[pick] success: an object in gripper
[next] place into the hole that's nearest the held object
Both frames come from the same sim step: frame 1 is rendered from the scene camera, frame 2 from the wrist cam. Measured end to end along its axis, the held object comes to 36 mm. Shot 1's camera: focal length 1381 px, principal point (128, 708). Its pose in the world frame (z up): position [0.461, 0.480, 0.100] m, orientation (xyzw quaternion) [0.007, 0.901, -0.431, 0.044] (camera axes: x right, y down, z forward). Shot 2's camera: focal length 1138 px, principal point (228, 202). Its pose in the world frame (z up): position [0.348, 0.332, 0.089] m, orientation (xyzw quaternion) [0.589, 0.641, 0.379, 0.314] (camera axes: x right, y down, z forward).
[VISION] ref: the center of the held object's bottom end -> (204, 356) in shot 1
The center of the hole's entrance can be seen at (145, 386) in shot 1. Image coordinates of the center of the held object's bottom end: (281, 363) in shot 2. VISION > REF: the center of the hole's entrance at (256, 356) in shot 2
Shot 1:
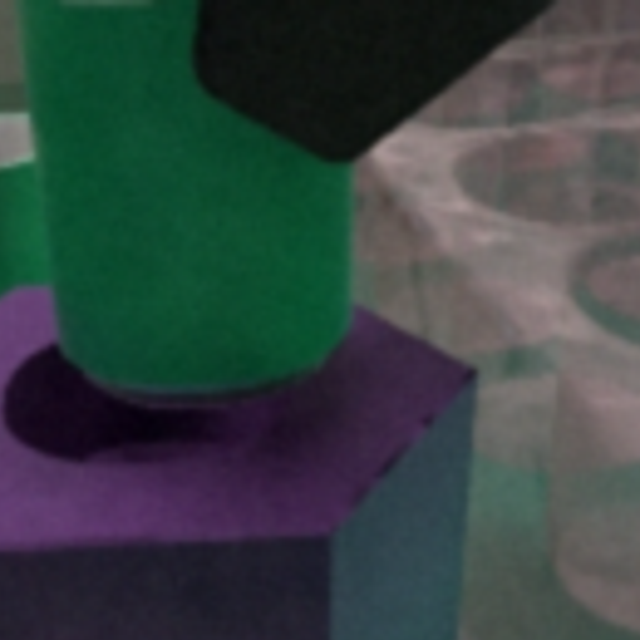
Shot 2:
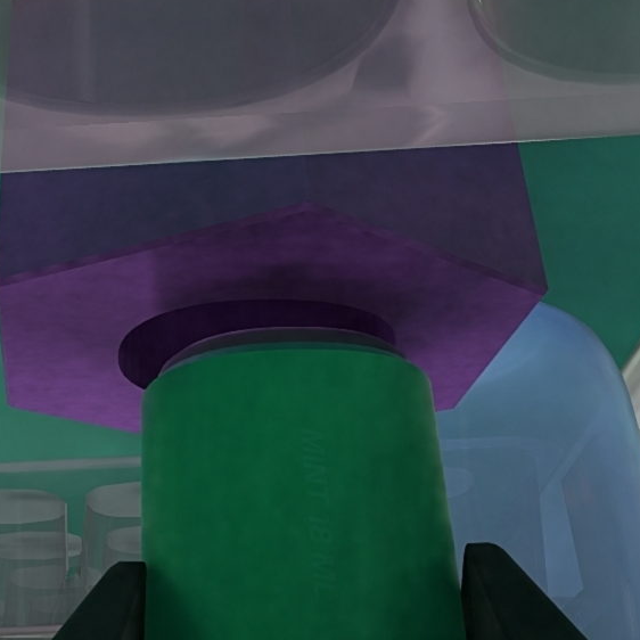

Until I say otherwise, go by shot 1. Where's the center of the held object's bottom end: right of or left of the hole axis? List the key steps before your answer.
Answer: Leading end at (204, 356), hole at (145, 386)
Gap along the axis ≈ 3.6 mm
Pushed straight in, it lands at (206, 390)
Its miss has a component of 60.8 px right
Scale that way ≈ 9.93 px/mm
Offset = 60.8 / 9.93 = 6.1 mm
Answer: right

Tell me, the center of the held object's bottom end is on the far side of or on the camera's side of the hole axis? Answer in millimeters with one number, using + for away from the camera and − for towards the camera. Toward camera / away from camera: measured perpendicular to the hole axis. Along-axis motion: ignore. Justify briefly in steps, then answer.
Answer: Shot 1: leading end at (204, 356), hole at (145, 386)
Shot 2: leading end at (281, 363), hole at (256, 356)
Let g be the gap along the axis, d the offset away from shot 1's camera, and s the offset to the right in shot 1
s ≈ 6.1 mm
In shot 1 it looks 2.3 mm out along the axis: 0.9 g + 0.43 d - 0.01 s = 2.3
In shot 2 it looks 2.7 mm across the axis (right is positive): -0.99 d + 0.12 s = 2.7
Solving: g = 3.6 mm, d = -2.0 mm
Answer: -2.0
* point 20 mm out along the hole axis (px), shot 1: (128, 187)
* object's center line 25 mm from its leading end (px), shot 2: (299, 603)
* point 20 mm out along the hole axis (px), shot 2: (267, 531)
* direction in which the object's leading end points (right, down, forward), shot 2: [-0.04, -0.86, 0.51]
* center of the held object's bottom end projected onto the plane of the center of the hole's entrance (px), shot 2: (279, 333)

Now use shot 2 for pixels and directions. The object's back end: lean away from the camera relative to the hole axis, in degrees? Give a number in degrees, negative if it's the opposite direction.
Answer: 0
